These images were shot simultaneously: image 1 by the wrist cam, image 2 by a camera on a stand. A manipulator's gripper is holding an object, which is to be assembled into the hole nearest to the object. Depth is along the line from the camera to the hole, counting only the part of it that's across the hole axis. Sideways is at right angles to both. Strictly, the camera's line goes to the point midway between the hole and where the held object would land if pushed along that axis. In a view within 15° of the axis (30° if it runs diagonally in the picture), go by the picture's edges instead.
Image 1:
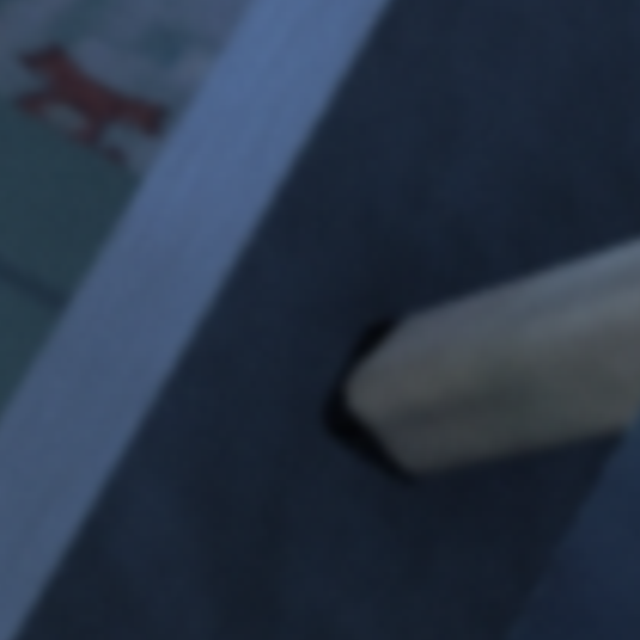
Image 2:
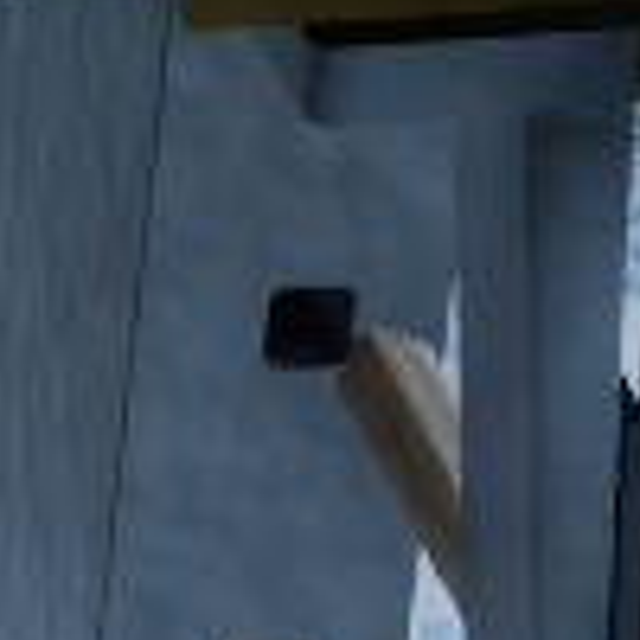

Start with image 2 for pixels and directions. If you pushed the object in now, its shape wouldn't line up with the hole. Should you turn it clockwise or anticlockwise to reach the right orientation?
Turn it anticlockwise.
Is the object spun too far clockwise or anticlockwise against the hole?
clockwise
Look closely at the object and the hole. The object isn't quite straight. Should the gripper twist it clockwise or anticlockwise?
anticlockwise
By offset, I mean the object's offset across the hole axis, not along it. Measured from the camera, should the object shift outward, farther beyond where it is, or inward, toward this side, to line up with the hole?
Outward
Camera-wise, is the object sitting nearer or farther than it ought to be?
nearer
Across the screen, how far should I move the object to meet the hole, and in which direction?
4 mm to the left
